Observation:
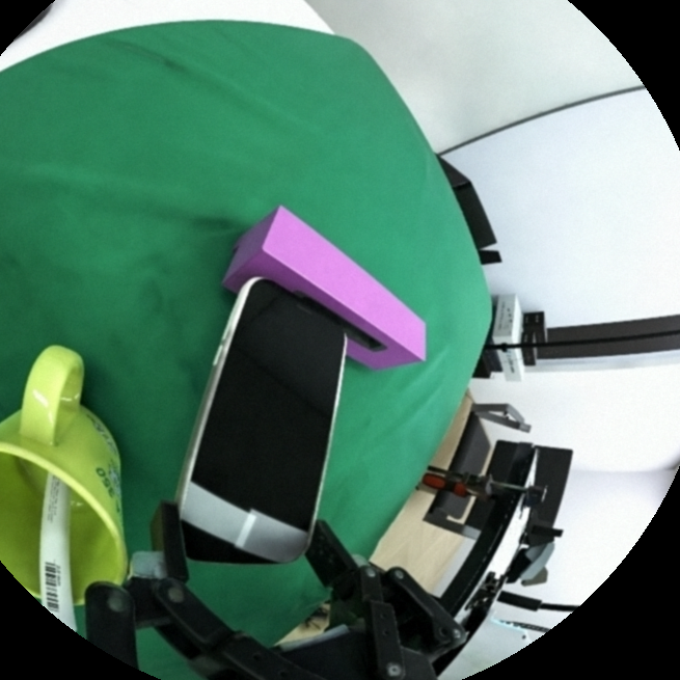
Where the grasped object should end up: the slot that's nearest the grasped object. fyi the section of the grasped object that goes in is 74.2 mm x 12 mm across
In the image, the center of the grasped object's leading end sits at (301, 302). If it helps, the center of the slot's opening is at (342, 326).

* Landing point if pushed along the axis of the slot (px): (302, 298)

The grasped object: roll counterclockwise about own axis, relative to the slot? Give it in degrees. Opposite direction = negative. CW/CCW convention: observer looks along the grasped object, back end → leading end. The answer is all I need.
1
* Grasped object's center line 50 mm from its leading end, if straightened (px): (281, 381)
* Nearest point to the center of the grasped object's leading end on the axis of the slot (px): (341, 329)
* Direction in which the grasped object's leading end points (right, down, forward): [0.19, -0.84, 0.52]

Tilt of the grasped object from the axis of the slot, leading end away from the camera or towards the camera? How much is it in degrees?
0 degrees

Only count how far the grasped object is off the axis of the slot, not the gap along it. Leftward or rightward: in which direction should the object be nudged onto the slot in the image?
Rightward

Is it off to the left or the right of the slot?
left
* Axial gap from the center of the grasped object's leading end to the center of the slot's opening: 2.6 mm

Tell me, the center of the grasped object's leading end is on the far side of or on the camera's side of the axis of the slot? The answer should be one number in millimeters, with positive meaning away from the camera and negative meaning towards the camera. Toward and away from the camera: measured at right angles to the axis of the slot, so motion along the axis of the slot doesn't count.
-24.5
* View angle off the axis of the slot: 62 degrees
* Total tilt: 0 degrees
